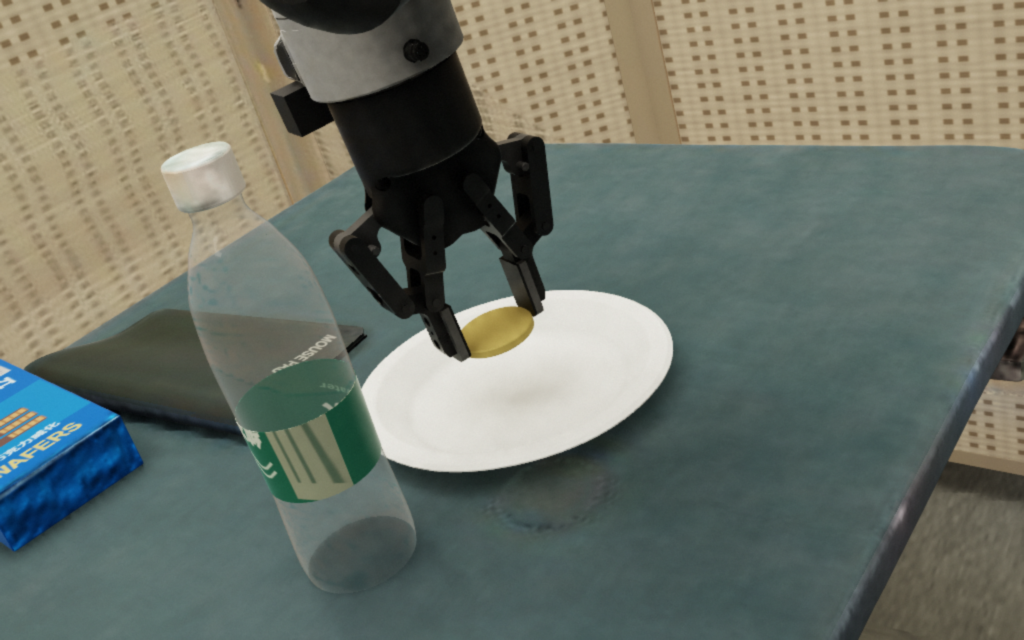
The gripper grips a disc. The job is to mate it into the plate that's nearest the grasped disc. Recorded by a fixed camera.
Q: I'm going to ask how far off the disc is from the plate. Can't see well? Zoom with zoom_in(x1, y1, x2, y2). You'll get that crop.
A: zoom_in(290, 60, 870, 640)
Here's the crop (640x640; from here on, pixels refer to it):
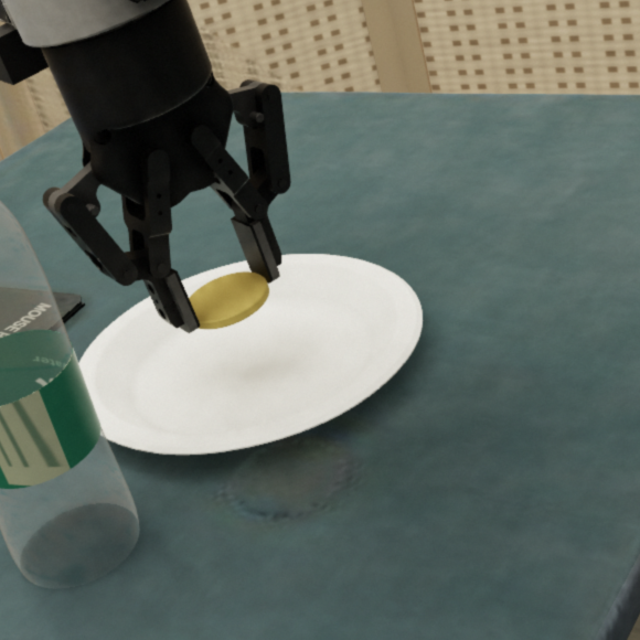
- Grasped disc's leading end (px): [228, 304]
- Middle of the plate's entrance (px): [243, 338]
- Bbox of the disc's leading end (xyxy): [187, 279, 269, 330]
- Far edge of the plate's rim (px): [224, 272]
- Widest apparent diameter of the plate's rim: 311 px
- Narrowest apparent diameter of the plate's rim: 153 px
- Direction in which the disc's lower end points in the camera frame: [0.33, 0.83, 0.46]
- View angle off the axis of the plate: 60 degrees
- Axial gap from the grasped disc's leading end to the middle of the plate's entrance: 0.028 m
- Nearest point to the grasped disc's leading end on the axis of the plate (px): [231, 296]
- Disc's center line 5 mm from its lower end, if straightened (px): [226, 296]
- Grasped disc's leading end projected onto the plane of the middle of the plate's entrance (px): [240, 346]
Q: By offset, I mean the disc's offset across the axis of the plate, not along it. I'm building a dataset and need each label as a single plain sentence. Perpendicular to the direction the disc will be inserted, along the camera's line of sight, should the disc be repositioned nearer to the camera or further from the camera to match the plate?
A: It should be repositioned further from the camera.
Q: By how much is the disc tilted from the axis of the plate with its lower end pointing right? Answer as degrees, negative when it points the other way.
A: 6
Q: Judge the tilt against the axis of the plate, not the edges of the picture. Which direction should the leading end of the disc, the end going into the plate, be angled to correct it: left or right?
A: left
